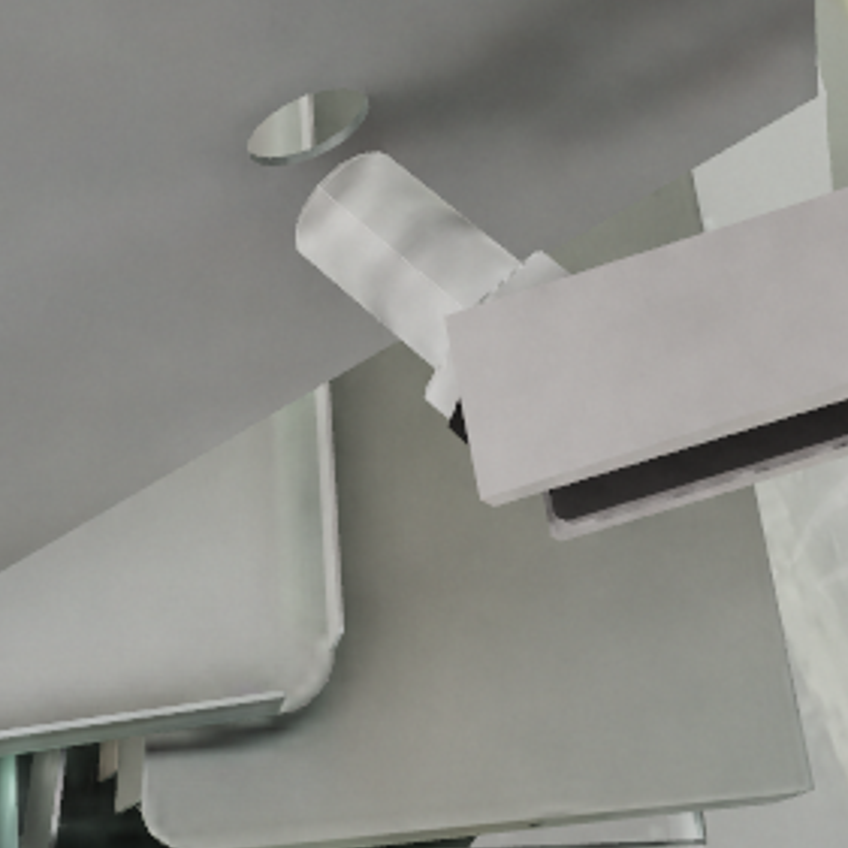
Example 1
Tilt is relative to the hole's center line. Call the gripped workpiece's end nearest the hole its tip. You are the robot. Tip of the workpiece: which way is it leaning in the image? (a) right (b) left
b

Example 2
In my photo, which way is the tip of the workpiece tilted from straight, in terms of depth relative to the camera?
Away from the camera
